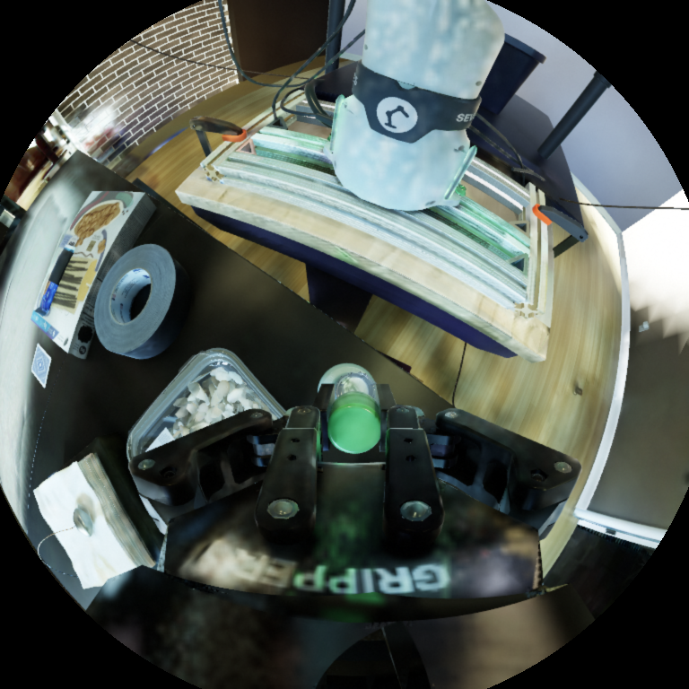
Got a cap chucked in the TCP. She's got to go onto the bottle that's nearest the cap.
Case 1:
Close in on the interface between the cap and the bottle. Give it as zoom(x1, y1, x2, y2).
zoom(300, 340, 420, 460)
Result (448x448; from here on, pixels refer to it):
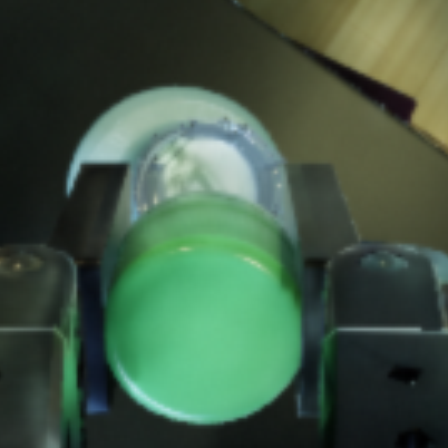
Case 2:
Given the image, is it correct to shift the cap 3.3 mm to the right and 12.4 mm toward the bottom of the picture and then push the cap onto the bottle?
Not yet. That move goes the wrong way. Swing the cap's rear end 7° to the right and 16° toward the top of the picture, pivoting on its leading end. Shift the cap 3.3 mm to the right and 12.4 mm toward the top of the picture. Then push it straight on.
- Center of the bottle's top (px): [222, 189]
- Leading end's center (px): [206, 278]
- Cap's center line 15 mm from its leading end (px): [204, 320]
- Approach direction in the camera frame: [-0.08, 0.20, 0.98]
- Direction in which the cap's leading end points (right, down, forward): [0.05, -0.08, 1.00]
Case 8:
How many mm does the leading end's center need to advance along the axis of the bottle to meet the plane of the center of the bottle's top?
Can't tell exactly when looking along the axis: roughly 0 to 13 mm. A side view would help.
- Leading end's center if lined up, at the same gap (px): [230, 188]
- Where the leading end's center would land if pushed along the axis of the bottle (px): [199, 274]
